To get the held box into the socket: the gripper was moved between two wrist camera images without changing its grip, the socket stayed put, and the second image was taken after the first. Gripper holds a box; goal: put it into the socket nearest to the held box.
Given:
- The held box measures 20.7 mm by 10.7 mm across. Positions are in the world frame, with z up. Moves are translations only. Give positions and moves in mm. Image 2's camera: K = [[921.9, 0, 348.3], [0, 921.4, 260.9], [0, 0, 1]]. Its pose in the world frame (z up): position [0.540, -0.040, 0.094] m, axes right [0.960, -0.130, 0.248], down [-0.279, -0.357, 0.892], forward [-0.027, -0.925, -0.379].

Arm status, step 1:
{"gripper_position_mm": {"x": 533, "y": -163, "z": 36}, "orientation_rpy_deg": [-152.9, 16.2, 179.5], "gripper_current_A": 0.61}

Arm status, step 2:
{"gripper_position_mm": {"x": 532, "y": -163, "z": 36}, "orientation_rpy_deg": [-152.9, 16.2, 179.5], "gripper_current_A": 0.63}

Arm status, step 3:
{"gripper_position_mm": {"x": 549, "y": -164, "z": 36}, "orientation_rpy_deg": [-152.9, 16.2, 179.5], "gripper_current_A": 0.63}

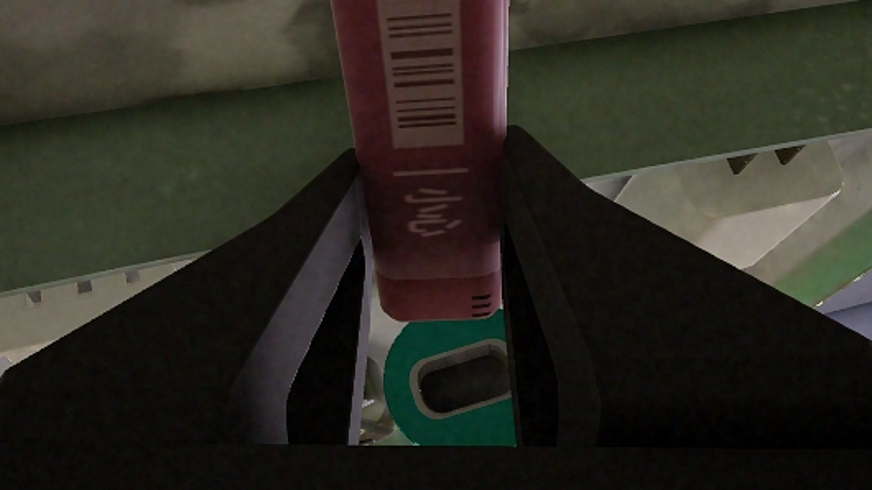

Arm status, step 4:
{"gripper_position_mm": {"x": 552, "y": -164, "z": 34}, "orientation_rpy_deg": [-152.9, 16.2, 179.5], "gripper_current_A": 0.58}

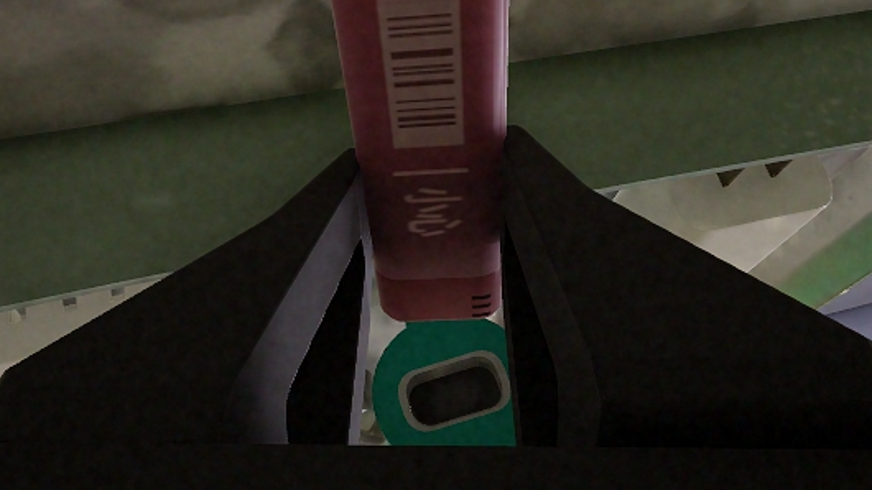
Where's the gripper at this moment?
{"x": 552, "y": -164, "z": 34}
